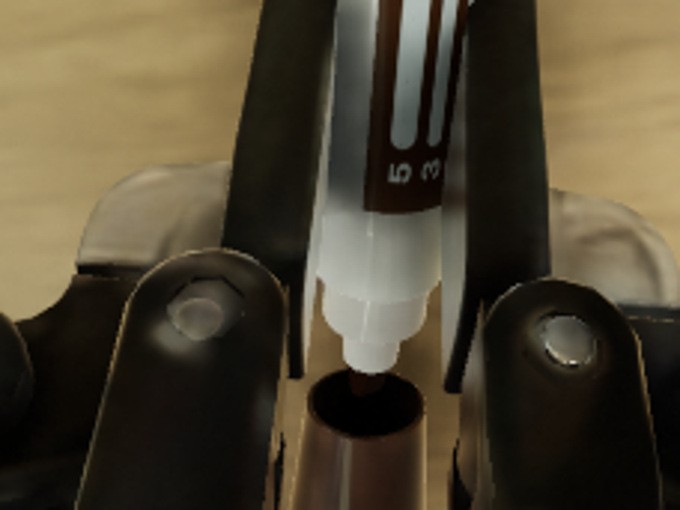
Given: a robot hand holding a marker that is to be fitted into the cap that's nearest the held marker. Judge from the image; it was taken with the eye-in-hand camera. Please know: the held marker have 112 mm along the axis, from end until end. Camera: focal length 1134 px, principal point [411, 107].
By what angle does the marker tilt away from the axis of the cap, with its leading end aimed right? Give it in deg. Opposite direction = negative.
0
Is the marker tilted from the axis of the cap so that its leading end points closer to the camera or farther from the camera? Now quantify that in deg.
6° farther
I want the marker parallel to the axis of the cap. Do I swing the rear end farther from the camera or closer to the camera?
Farther
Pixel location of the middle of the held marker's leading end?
[369, 394]
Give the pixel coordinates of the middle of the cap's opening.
[366, 401]
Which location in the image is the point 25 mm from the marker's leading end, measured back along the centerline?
[384, 230]
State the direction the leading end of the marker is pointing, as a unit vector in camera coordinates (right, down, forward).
[-0.09, 0.88, 0.46]
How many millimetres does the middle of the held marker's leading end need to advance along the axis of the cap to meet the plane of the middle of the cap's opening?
1.4 mm
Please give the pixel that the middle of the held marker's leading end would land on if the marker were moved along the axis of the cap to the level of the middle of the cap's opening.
[368, 403]
